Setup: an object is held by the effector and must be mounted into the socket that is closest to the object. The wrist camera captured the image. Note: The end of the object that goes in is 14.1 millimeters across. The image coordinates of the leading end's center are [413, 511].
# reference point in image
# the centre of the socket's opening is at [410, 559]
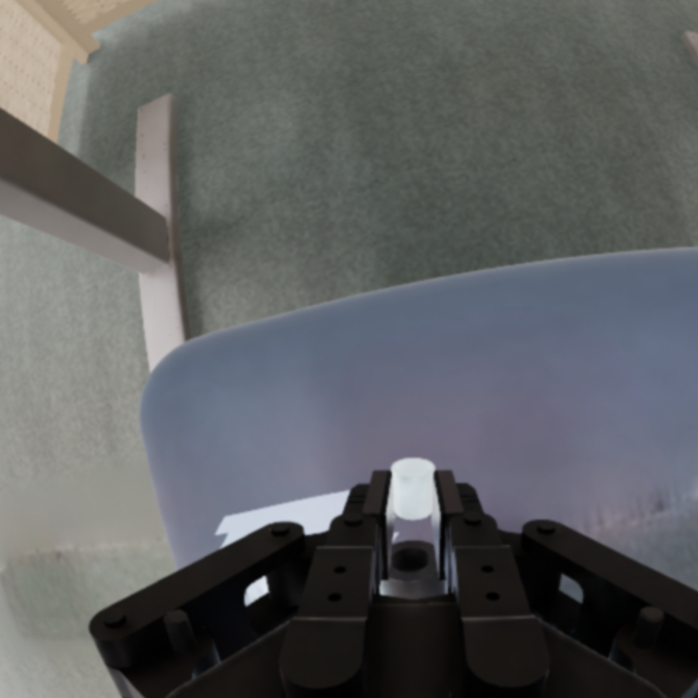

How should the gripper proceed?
Tilt the object's back end 4° left, pivoting on its leading end. Move the object 2.7 mm left and 3.7 mm away from the camera. Then push it straight in.
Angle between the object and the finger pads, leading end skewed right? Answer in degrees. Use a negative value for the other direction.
0
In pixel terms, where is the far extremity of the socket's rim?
[409, 548]
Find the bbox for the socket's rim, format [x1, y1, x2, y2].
[390, 547, 429, 571]
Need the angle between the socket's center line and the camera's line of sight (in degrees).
53
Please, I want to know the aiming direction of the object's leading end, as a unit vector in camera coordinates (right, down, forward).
[0.00, 0.93, 0.37]
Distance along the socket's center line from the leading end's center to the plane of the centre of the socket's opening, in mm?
24.2 mm
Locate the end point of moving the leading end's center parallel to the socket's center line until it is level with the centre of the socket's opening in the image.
[417, 564]
